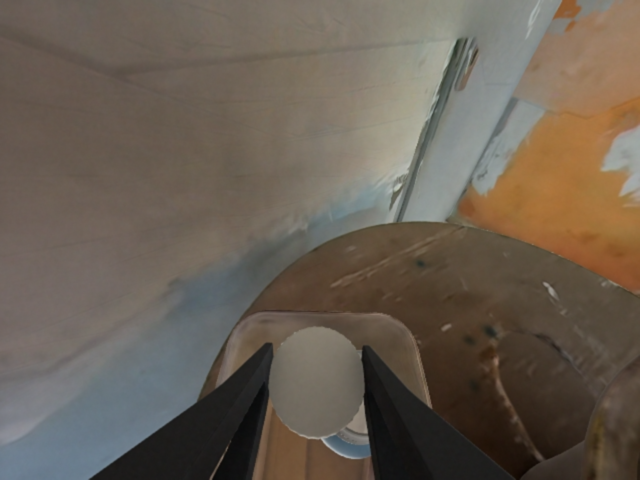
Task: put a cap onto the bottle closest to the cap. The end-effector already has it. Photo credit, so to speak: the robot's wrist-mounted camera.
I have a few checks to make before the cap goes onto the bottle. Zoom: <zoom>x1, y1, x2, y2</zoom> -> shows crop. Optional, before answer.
<zoom>210, 230, 460, 480</zoom>
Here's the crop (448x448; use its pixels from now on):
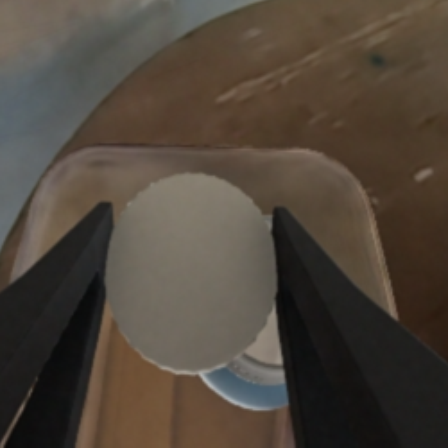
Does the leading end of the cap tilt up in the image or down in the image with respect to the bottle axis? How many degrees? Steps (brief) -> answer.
Leading end at (191, 270)
10 mm back along its center line: (191, 261)
If it were straight, that would be at (191, 261)
The difference has a component of 0.2 px up in the image
At about 4.72 px/mm, that's 0.2 / 4.72 = 0.0 mm
Its rear end leans asin(0.0 / 10) = 0° that way
=> 0°
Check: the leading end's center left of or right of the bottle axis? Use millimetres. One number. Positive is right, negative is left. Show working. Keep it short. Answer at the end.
Leading end at (191, 270), bottle at (271, 285)
Gap along the axis ≈ 2.3 mm
Pushed straight on, it lands at (191, 272)
Its miss has a component of 79.3 px left
Scale that way ≈ 3.83 px/mm
Offset = 79.3 / 3.83 = 20.7 mm
=> -20.7
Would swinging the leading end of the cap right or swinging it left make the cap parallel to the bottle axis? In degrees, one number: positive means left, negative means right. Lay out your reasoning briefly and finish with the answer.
Leading end at (191, 270)
10 mm back along its center line: (191, 261)
If it were straight, that would be at (191, 261)
The difference has a component of 0.1 px right
At about 4.15 px/mm, that's 0.1 / 4.15 = 0.0 mm
Its rear end leans asin(0.0 / 10) = 0° that way
=> 0
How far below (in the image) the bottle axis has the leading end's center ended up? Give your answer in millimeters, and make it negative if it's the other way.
-2.8
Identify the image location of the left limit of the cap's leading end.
(112, 270)
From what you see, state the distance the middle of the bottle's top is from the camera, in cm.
12.9 cm
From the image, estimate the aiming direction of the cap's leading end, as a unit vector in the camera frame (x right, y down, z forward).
[-0.01, 0.67, 0.74]
